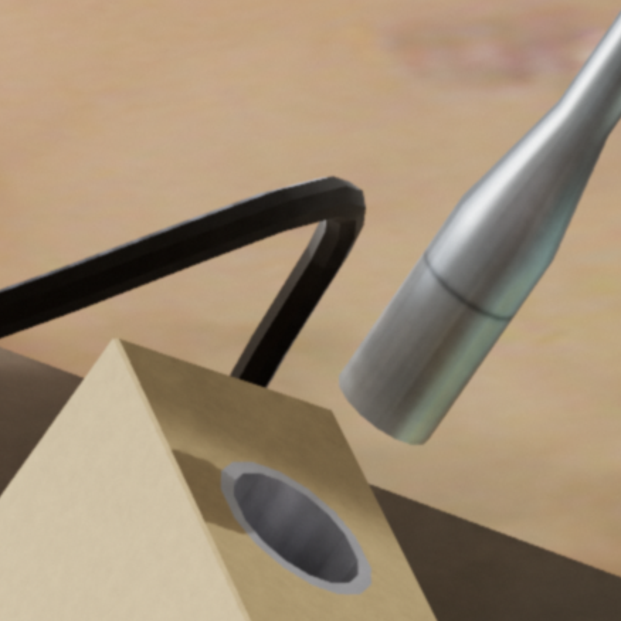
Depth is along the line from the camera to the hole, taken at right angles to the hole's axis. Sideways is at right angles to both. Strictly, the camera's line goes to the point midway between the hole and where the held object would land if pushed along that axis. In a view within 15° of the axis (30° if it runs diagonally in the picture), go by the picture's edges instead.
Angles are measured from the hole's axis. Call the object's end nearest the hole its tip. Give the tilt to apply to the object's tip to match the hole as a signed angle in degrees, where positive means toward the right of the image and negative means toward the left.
-3°
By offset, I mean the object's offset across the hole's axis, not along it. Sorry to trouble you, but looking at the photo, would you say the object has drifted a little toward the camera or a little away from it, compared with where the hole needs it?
away
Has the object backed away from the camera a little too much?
Yes
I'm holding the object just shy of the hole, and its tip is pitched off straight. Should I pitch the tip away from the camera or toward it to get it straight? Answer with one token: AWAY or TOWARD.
AWAY
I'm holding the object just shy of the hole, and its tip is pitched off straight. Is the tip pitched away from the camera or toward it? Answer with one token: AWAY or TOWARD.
TOWARD
